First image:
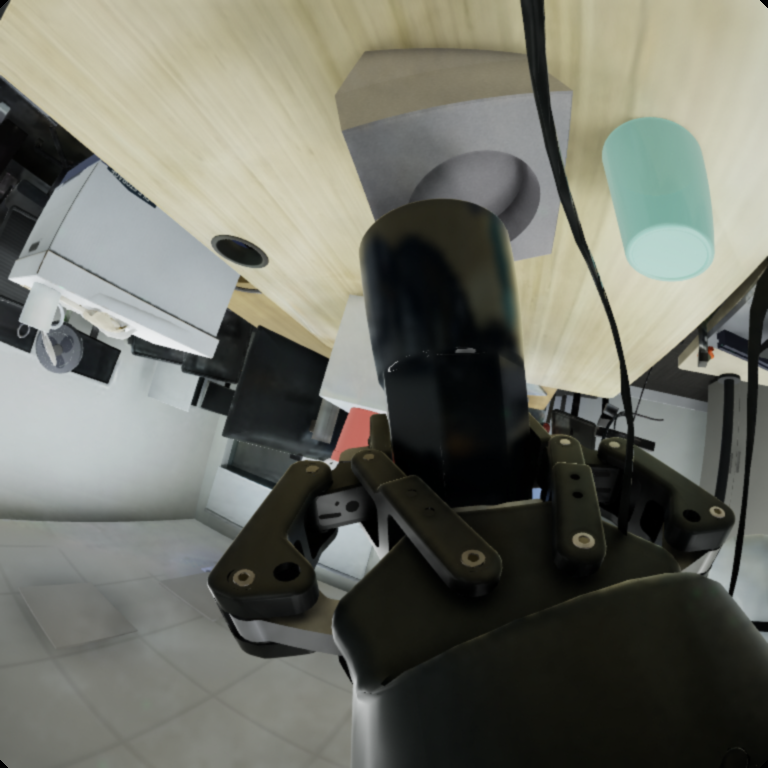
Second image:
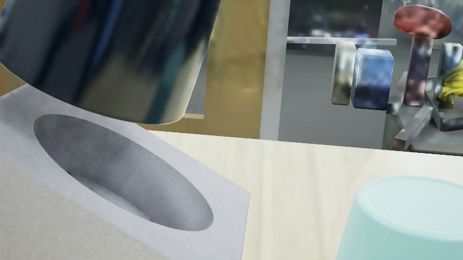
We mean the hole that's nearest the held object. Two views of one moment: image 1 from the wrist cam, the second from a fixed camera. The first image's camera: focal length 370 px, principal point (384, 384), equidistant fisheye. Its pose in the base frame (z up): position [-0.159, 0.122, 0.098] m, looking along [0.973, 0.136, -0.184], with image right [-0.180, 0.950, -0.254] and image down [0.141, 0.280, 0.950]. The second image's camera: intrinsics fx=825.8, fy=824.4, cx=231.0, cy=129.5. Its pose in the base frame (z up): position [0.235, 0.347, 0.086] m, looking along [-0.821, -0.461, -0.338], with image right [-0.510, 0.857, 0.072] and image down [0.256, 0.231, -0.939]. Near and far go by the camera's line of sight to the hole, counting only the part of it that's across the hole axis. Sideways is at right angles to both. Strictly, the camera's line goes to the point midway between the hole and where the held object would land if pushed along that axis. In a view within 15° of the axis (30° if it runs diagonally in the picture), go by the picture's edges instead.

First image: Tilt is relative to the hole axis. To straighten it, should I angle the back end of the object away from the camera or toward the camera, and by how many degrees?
Toward the camera, 3 degrees
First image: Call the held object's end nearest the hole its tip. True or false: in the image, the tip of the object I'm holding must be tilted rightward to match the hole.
False
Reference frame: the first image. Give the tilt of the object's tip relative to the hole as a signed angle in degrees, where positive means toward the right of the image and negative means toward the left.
+8°
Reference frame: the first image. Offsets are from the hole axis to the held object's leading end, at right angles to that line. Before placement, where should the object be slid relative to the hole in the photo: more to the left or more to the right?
It should be slid more to the right.
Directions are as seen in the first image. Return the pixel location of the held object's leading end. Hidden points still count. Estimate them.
(434, 251)
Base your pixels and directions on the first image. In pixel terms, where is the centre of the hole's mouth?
(476, 209)
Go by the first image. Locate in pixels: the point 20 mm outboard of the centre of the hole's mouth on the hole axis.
(488, 233)
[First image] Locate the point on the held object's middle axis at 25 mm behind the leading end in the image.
(440, 292)
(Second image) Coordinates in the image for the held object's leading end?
(89, 76)
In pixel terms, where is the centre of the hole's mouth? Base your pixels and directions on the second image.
(126, 169)
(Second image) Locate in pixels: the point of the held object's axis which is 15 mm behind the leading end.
(103, 41)
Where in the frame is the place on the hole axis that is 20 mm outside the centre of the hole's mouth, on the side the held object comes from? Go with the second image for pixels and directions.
(152, 127)
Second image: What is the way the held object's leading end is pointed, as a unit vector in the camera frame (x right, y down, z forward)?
[-0.39, 0.87, 0.29]
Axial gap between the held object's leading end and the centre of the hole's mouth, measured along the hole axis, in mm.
24.3 mm
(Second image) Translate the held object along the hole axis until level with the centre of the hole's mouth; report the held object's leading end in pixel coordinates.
(59, 129)
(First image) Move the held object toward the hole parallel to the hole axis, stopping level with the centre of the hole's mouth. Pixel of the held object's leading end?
(424, 221)
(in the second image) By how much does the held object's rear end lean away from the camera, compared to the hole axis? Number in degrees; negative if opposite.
-4
